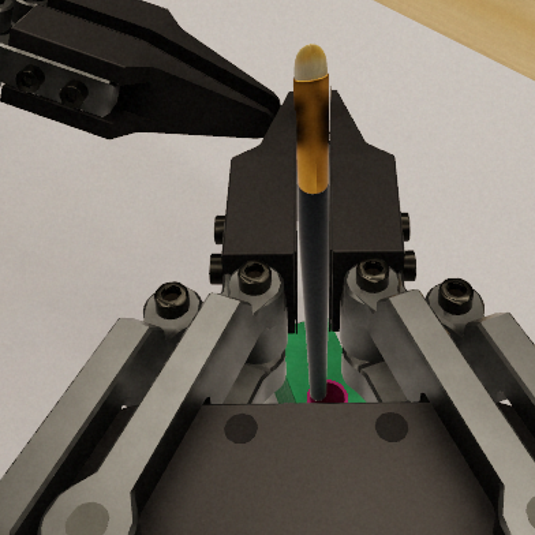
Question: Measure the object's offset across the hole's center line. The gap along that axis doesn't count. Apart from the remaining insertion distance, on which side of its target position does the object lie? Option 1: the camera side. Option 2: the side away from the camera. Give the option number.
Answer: 1

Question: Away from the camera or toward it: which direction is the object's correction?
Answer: Away from the camera.

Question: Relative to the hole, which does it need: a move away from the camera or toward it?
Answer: away

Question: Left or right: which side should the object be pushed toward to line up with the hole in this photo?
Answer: right

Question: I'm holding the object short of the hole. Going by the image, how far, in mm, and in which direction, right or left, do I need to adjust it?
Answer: 3 mm, right

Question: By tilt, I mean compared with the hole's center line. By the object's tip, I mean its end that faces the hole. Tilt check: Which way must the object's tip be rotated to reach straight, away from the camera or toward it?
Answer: The tip must be rotated 5° toward the camera.
